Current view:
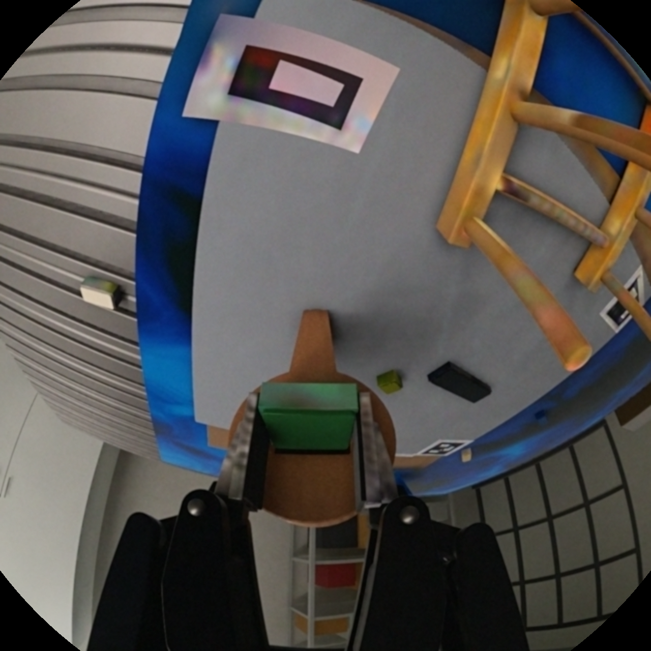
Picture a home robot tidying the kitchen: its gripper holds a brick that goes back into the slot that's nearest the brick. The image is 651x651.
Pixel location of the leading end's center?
(310, 438)
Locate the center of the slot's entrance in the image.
(310, 437)
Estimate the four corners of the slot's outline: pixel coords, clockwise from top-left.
(270, 420), (351, 420), (352, 454), (267, 453)
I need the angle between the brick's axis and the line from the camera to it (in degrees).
24 degrees
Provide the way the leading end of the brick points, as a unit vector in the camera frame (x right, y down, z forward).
[-0.02, 0.73, 0.68]
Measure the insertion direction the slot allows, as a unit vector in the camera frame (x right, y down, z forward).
[0.03, 0.69, 0.72]
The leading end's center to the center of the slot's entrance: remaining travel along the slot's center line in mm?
4.3 mm
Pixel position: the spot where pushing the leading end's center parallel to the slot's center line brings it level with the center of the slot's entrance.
(311, 441)
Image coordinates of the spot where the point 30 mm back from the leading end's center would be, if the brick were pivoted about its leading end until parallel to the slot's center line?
(303, 404)
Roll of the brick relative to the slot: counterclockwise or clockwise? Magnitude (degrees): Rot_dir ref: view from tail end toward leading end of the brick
Counterclockwise, 1 degree
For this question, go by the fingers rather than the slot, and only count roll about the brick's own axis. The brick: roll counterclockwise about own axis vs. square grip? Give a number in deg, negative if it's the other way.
1
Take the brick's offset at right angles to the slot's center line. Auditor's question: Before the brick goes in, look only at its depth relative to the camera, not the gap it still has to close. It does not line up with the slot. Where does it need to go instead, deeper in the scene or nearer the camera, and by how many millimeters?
Deeper in the scene, 1.9 mm
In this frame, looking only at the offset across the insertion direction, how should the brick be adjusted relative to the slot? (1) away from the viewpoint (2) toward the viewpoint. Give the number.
1
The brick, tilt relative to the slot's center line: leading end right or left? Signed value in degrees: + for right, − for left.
-3
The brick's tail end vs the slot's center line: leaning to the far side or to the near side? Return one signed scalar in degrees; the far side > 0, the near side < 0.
2
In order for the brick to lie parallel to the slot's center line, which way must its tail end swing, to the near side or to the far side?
Near side
